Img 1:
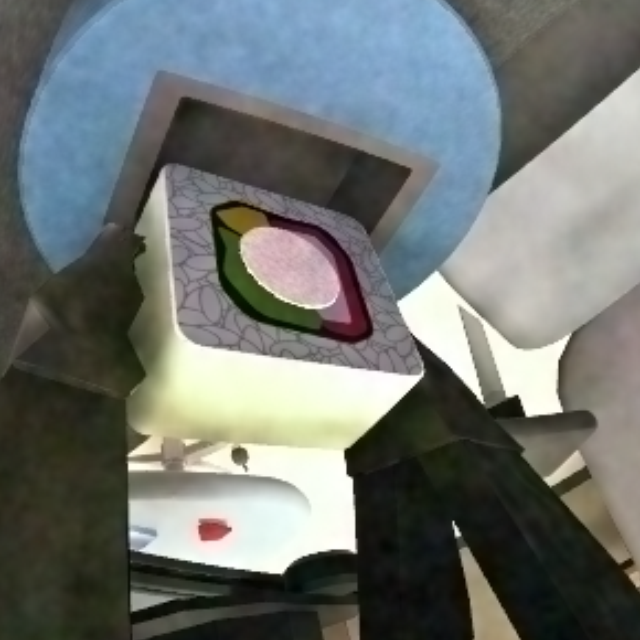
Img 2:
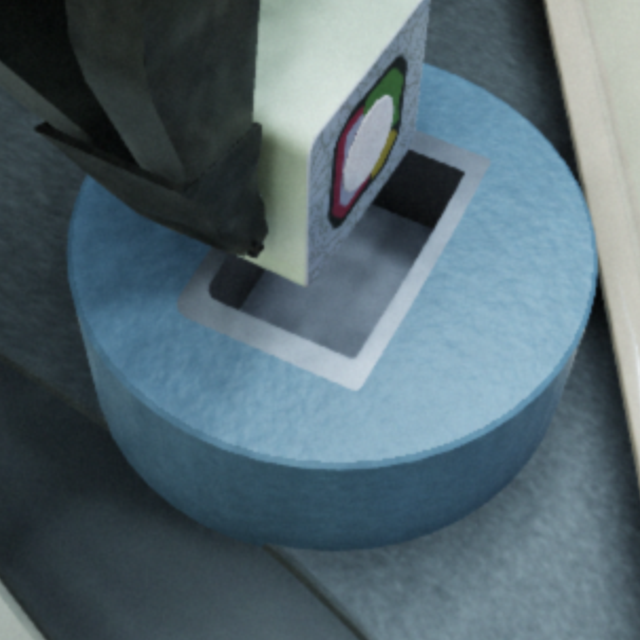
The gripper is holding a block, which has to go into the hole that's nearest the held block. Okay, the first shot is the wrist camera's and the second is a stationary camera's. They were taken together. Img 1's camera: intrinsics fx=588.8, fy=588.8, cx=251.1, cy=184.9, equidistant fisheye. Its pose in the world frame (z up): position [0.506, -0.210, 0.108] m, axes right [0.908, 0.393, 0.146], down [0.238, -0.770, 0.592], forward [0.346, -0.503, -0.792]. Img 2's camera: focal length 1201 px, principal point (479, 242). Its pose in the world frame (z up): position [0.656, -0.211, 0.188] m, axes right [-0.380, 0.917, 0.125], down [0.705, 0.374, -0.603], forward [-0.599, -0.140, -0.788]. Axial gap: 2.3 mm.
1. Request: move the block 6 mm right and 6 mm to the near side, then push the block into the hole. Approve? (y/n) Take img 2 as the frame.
No. Twist the block 2.0 deg counterclockwise, as seen from its rear end. Then make that move, and push it straight in.

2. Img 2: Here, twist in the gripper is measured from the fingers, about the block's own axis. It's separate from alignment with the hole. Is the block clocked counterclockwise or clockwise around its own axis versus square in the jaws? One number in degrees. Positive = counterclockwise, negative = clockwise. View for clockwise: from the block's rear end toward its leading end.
4.6

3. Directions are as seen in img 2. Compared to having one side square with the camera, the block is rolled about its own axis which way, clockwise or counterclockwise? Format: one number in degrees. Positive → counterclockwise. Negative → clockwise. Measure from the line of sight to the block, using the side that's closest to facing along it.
-28.4
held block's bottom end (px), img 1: (241, 236)
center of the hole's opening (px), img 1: (274, 197)
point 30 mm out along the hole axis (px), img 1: (313, 334)
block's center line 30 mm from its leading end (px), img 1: (272, 378)
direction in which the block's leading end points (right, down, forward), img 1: [-0.15, -0.59, 0.79]
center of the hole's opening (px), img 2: (340, 229)
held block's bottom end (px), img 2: (306, 190)
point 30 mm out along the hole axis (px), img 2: (347, 102)
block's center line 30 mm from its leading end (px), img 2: (310, 59)
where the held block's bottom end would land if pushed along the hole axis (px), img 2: (306, 198)
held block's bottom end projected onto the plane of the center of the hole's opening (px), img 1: (240, 227)

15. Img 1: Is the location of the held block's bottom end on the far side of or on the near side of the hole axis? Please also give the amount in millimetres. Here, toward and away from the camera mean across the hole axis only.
far side, 5 mm
